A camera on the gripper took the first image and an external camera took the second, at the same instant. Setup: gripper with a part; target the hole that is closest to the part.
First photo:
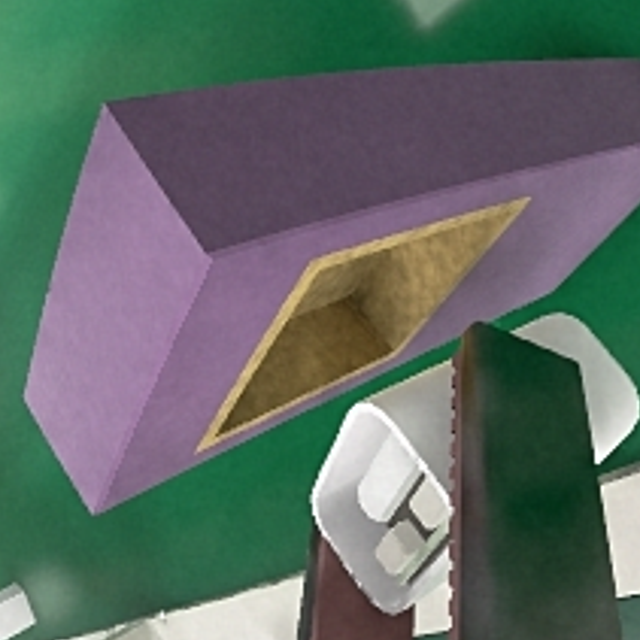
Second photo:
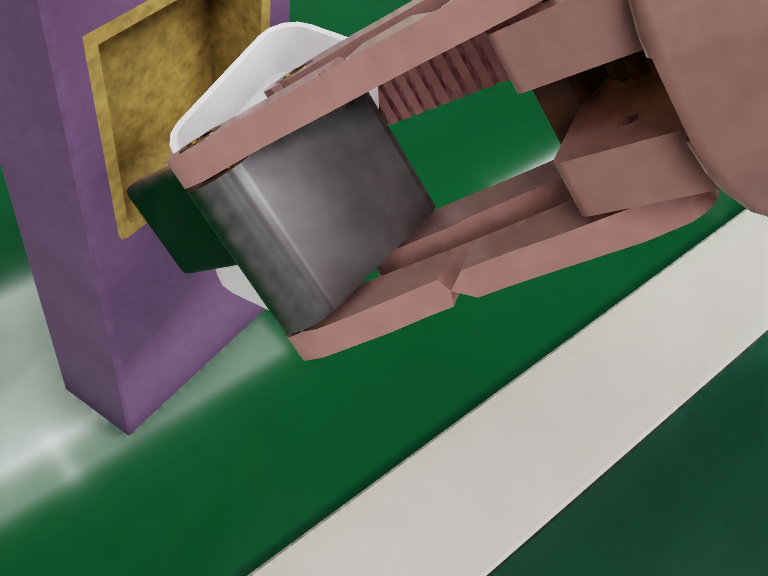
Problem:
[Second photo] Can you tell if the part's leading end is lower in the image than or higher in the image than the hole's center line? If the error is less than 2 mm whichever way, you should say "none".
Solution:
lower

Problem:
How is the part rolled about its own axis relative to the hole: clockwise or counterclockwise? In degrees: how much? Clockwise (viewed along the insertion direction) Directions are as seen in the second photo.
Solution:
10° counterclockwise

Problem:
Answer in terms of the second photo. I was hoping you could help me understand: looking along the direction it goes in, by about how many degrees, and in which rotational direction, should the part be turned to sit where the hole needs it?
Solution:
10° clockwise

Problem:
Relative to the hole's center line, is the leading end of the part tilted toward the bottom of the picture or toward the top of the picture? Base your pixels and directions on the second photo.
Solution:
down

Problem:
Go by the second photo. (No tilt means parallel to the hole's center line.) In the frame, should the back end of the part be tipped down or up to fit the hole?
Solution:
down
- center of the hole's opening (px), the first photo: [364, 321]
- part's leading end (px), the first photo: [428, 402]
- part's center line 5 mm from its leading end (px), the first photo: [445, 423]
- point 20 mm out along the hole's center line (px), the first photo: [432, 409]
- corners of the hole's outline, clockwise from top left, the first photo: [319, 269], [517, 207], [393, 353], [213, 438]
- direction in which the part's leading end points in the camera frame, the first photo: [-0.60, -0.75, 0.26]
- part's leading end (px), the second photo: [239, 154]
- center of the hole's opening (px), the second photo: [192, 92]
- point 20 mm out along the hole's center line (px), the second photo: [261, 131]
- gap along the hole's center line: 17.7 mm
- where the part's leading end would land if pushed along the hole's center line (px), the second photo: [180, 119]
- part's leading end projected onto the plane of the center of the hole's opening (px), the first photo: [371, 328]

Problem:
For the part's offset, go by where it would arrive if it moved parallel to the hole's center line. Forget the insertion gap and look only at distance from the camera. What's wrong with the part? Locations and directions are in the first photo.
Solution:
Too far from the camera.
